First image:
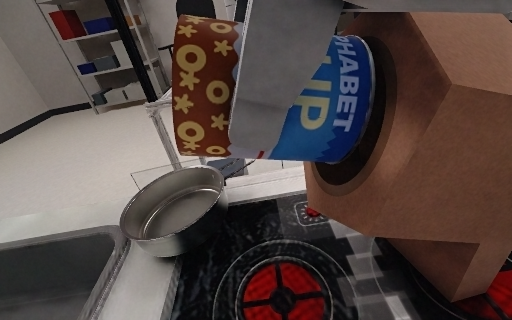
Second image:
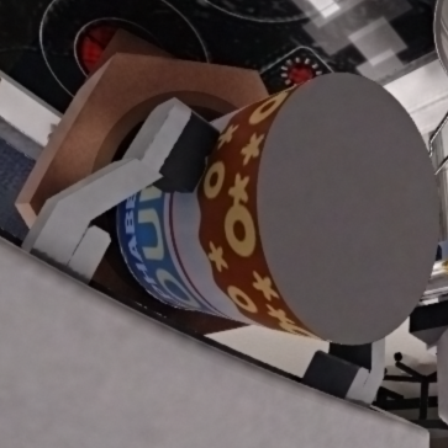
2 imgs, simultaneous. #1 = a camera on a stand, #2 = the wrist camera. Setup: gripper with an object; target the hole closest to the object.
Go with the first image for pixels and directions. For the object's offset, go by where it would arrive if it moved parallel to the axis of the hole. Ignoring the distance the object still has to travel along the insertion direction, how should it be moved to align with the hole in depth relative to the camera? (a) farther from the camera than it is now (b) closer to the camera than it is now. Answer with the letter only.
b
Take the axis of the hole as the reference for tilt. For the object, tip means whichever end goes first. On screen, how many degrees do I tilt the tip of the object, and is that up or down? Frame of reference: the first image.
4°, down
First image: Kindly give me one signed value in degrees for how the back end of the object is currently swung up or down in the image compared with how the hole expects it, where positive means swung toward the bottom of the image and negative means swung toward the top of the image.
+4°
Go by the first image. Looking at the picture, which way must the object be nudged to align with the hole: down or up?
Down
